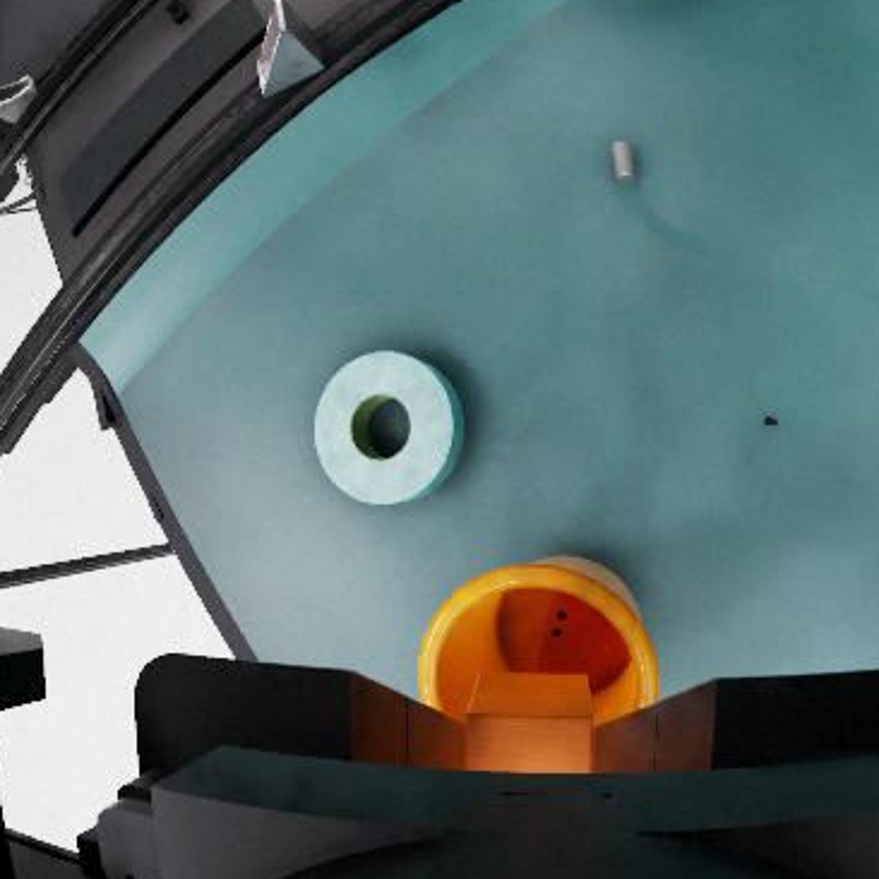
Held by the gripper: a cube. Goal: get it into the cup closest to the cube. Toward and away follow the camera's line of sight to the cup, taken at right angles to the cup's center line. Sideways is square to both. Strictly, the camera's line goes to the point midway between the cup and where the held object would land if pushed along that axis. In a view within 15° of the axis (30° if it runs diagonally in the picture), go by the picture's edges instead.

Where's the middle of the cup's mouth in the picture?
(533, 687)
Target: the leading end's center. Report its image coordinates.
(531, 721)
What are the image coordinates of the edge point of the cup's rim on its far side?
(490, 768)
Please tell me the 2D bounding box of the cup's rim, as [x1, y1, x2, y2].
[433, 584, 639, 780]
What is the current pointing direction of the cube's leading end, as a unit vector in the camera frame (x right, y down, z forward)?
[0.06, -0.09, 0.99]
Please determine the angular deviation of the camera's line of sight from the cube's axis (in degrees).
24°
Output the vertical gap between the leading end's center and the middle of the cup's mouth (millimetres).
2.4 mm
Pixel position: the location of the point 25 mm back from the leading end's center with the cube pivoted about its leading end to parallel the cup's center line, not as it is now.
(508, 766)
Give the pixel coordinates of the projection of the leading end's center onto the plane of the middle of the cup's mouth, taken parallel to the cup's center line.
(533, 717)
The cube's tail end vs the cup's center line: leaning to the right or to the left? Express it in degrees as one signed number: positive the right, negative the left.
+9
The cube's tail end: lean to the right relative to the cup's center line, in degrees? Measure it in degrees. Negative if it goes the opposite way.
+9
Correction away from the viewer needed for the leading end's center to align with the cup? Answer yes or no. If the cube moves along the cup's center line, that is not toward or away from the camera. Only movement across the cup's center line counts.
No
